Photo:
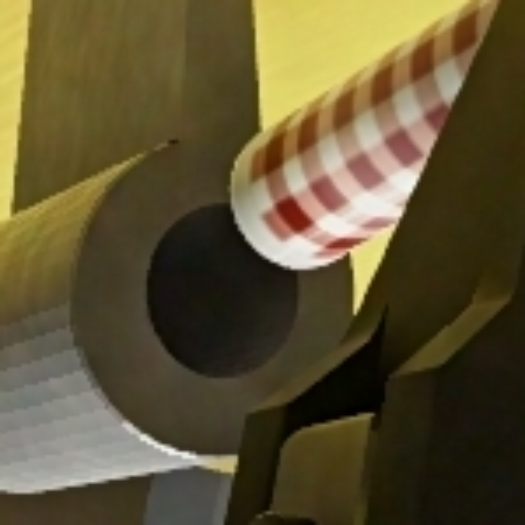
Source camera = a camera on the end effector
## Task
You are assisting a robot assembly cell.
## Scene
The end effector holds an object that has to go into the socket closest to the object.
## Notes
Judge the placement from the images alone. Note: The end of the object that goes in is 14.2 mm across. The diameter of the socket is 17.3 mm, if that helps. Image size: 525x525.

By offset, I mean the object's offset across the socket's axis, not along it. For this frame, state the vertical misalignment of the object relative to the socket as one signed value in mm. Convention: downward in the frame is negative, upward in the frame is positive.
+6.0 mm
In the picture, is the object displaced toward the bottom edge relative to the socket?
No
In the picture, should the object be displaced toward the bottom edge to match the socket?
Yes
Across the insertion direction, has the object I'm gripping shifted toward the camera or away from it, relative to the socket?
It has shifted away from the camera.
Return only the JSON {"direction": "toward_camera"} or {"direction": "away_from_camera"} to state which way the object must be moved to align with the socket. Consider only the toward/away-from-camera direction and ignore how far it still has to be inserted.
{"direction": "toward_camera"}
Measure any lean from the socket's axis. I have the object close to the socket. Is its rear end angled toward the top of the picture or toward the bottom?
Top
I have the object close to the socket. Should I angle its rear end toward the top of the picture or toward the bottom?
Bottom
